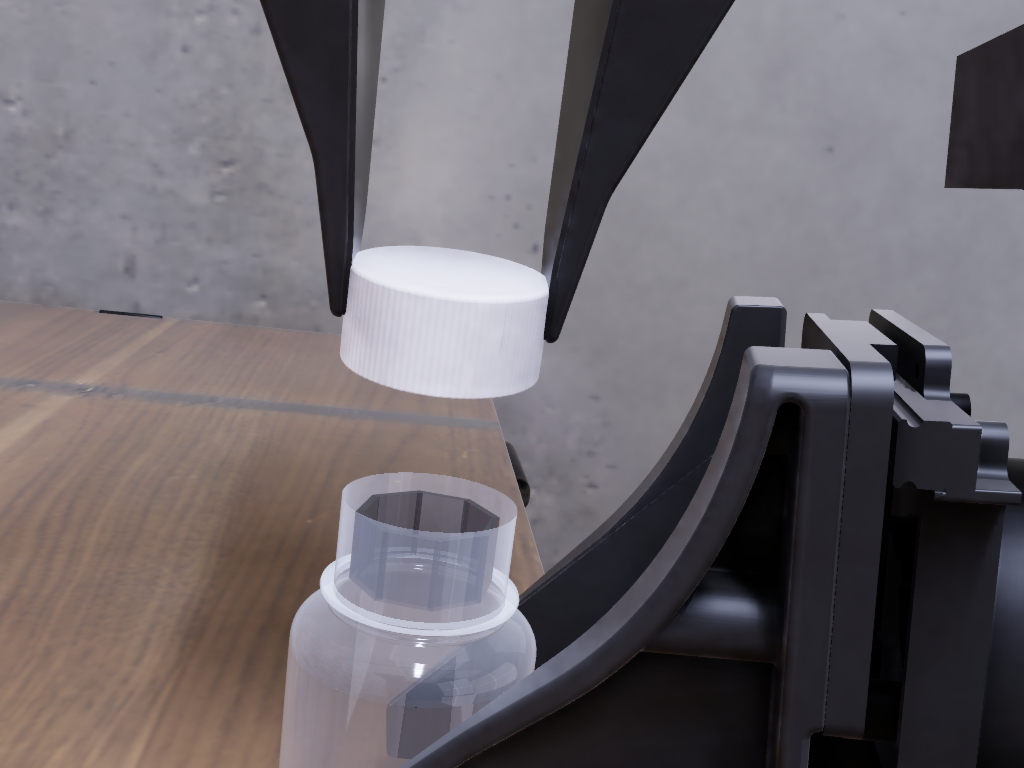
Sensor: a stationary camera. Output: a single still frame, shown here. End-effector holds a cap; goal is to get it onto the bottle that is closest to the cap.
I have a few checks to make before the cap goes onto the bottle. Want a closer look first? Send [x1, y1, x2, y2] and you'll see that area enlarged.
[230, 200, 650, 620]
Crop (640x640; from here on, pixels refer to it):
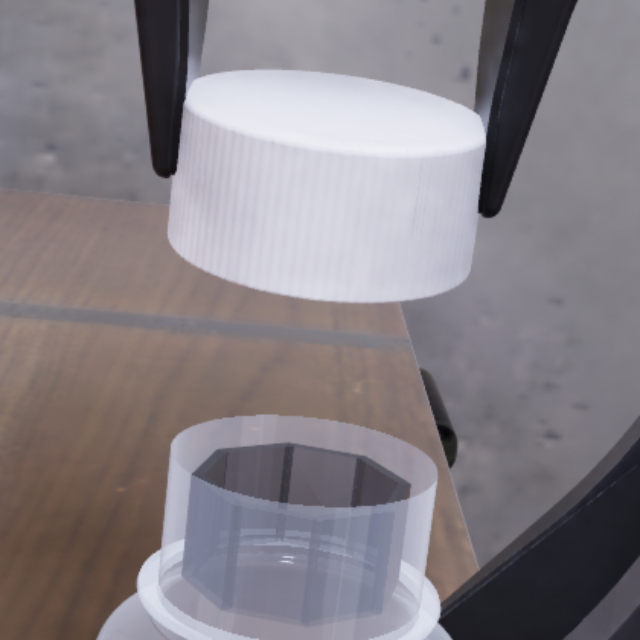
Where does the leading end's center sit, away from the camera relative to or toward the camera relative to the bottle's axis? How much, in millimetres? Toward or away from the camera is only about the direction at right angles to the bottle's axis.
10 mm away
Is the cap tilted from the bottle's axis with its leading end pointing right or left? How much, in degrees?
1° left
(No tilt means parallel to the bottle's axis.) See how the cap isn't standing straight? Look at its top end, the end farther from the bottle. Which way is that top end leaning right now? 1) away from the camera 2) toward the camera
2
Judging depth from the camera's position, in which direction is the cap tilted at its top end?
Toward the camera's position
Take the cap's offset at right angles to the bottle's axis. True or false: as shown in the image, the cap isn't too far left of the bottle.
False
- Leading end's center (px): (320, 248)
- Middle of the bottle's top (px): (302, 478)
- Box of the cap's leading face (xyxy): [168, 201, 470, 304]
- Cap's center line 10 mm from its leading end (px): (329, 170)
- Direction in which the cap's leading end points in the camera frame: [-0.14, 0.94, 0.33]
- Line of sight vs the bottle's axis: 71°
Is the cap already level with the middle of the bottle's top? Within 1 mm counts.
No
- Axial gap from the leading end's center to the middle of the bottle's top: 26 mm
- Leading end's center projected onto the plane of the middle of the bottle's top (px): (298, 449)
